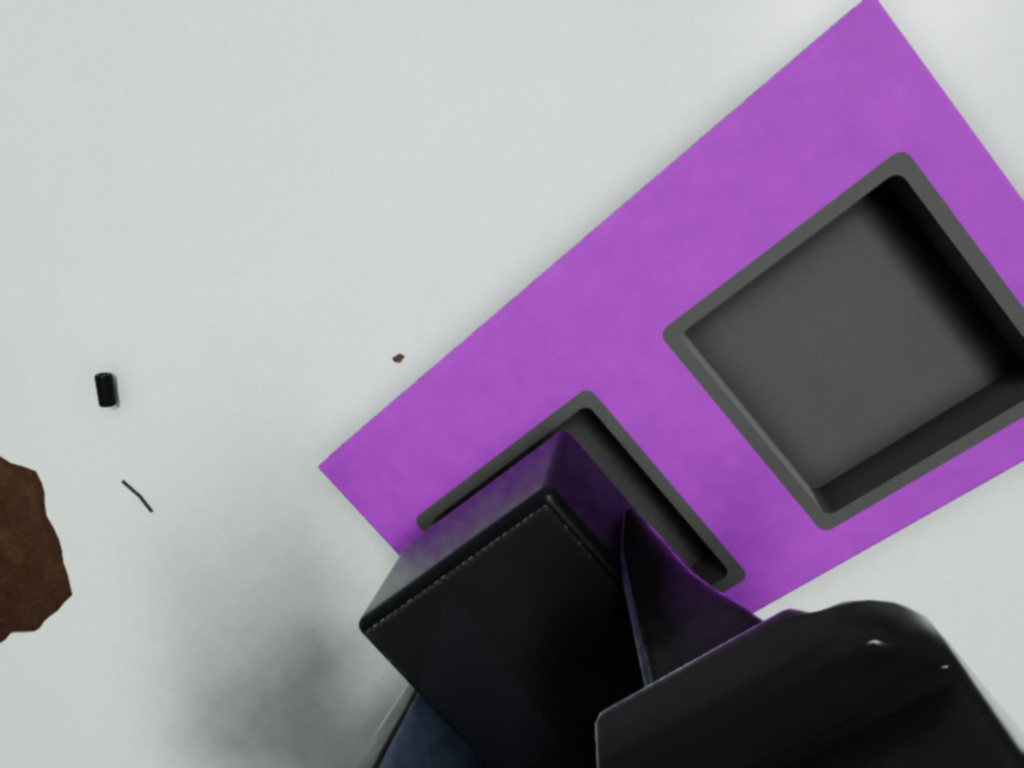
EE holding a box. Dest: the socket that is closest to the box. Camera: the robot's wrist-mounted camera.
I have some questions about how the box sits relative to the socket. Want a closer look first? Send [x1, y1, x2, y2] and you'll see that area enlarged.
[270, 160, 870, 760]
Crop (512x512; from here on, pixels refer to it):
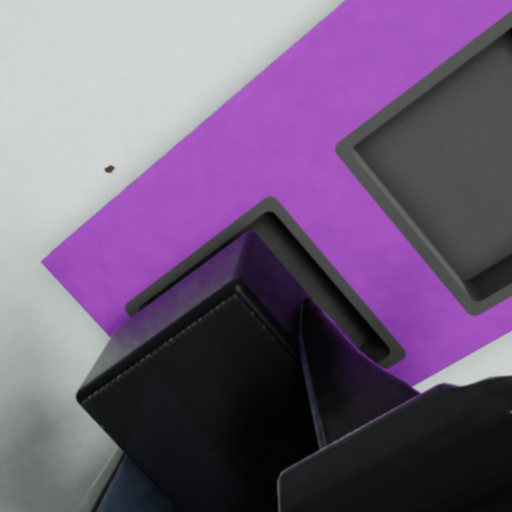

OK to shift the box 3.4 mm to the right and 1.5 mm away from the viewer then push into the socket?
Yes. It's already straight, so go ahead.
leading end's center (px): [243, 351]
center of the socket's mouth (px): [260, 330]
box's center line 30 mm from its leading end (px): [226, 430]
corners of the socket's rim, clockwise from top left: [135, 309], [270, 208], [393, 353], [251, 437]
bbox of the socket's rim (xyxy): [135, 208, 393, 437]
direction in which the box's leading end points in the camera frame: [0.17, -0.29, 0.94]
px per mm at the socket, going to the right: 3.6
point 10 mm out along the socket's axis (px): [256, 350]
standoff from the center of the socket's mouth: 14.4 mm
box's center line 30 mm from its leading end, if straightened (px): [225, 430]
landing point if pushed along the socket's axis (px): [249, 323]
